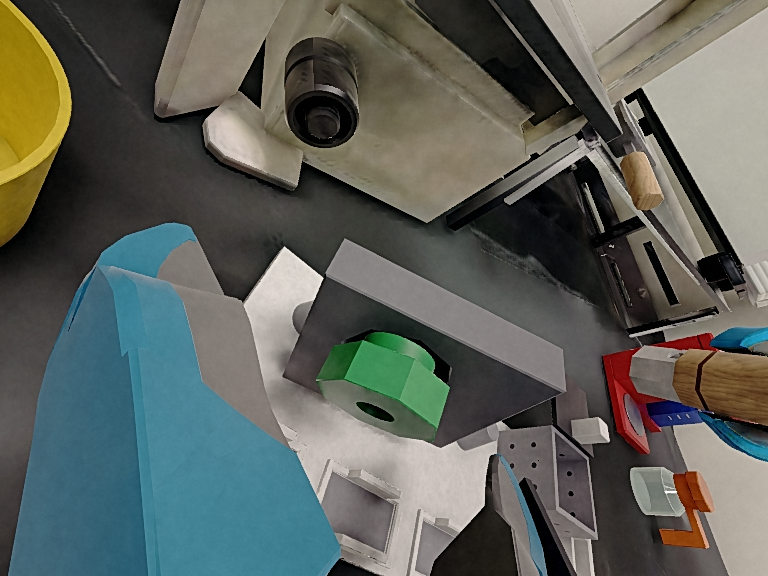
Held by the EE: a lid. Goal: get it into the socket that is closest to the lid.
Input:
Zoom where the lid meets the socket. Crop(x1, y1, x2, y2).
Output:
crop(300, 220, 550, 470)
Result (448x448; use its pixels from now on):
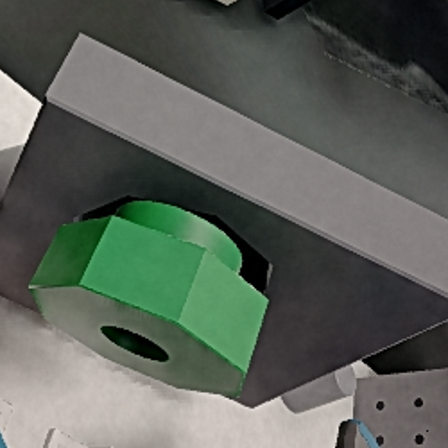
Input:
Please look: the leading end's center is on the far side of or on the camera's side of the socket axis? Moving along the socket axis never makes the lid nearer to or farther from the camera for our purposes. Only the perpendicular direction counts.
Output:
Camera's side
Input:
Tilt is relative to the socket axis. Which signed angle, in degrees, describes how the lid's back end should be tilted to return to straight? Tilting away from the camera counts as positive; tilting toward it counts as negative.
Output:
-8°
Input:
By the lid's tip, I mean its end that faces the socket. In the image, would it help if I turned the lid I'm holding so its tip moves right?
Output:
No
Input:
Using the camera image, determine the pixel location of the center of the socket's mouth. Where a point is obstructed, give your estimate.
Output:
[169, 263]
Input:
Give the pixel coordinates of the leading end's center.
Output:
[177, 239]
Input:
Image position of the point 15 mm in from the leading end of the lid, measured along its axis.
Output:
[150, 305]
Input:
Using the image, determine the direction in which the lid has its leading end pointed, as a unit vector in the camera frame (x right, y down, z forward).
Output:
[0.38, -0.76, 0.53]
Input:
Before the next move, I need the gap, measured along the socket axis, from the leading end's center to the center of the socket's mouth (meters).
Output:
0.004
